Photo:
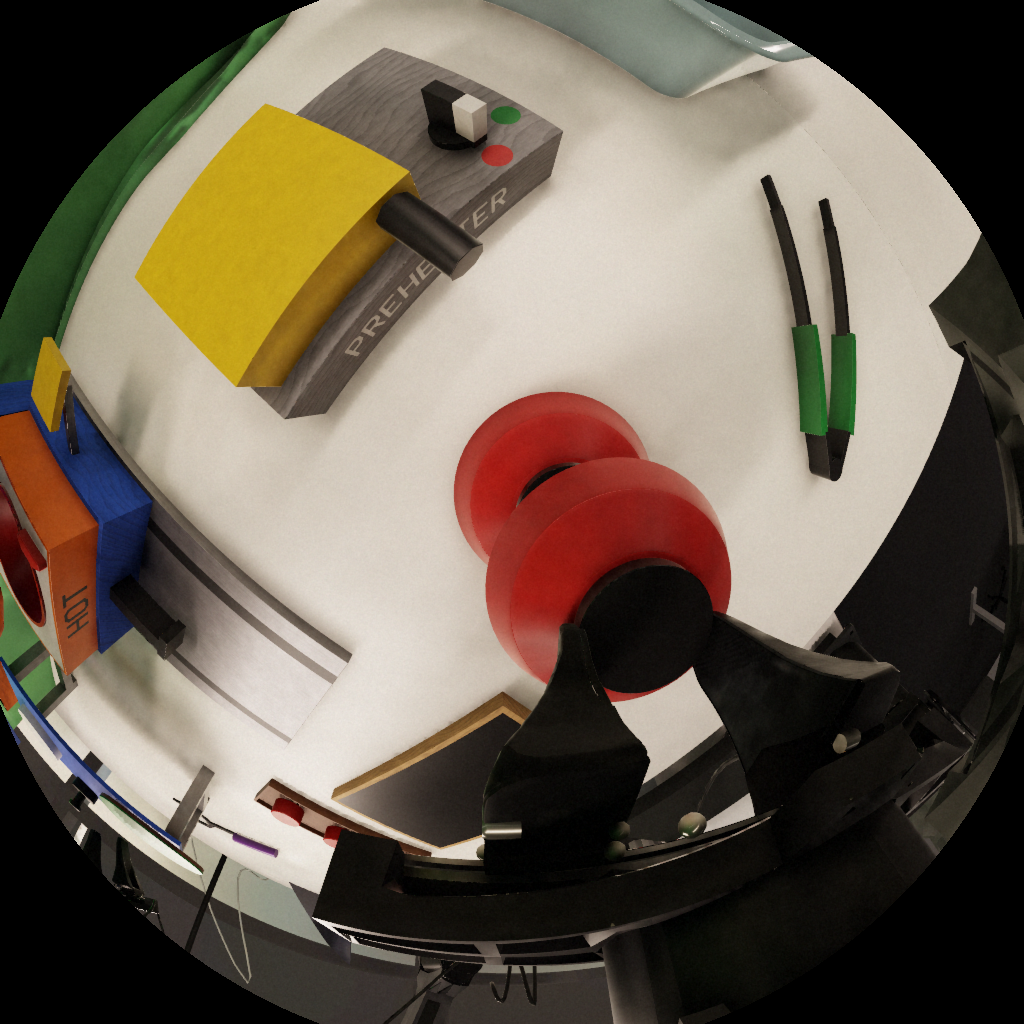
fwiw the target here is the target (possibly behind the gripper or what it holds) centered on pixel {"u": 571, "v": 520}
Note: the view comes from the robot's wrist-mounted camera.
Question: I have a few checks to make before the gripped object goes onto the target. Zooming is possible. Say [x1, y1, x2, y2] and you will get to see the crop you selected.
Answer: [420, 390, 830, 800]
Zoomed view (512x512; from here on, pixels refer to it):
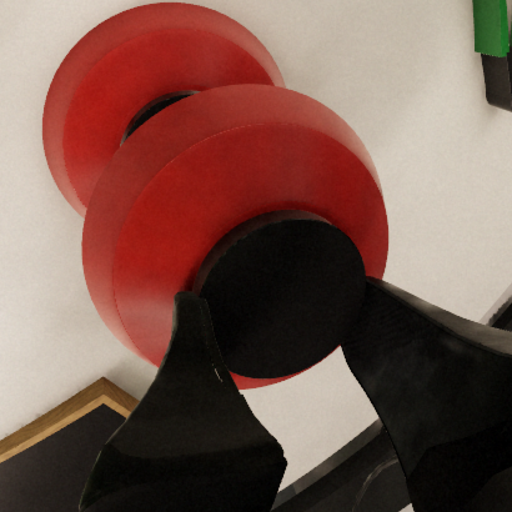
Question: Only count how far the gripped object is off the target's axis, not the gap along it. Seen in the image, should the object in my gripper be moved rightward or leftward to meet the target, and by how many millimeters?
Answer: Leftward, 17 mm
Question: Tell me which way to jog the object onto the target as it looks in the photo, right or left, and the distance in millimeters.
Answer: Left, 17 millimeters
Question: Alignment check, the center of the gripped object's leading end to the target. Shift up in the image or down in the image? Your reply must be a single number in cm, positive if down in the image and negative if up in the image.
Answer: -2.4
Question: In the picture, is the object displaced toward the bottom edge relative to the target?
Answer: Yes
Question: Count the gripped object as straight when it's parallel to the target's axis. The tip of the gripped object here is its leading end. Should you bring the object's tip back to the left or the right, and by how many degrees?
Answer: The left, 2°
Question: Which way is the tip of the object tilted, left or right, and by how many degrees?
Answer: Right, 2 degrees
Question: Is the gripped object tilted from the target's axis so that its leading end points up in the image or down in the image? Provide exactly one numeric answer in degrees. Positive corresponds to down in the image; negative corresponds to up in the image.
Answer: +7
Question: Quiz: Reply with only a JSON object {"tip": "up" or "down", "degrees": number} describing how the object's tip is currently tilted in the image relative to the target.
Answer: {"tip": "down", "degrees": 7}
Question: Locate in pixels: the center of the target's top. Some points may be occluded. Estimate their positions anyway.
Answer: (189, 163)
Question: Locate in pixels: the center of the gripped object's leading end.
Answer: (245, 248)
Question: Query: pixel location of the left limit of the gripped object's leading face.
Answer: (81, 252)
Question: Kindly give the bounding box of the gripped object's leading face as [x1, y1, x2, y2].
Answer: [81, 84, 384, 379]
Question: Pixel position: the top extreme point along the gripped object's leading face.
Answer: (254, 83)
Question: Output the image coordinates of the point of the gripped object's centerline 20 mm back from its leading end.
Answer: (263, 273)
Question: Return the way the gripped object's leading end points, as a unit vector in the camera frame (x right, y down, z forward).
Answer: [-0.01, -0.17, 0.99]
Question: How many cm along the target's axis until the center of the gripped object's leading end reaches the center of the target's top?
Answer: 1.6 cm
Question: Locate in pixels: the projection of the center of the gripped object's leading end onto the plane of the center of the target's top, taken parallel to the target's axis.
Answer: (232, 226)
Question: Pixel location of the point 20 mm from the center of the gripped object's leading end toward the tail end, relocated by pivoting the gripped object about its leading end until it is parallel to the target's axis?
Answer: (264, 281)
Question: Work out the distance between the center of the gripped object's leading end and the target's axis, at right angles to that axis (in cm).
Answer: 3.0
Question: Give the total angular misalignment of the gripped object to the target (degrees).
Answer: 8
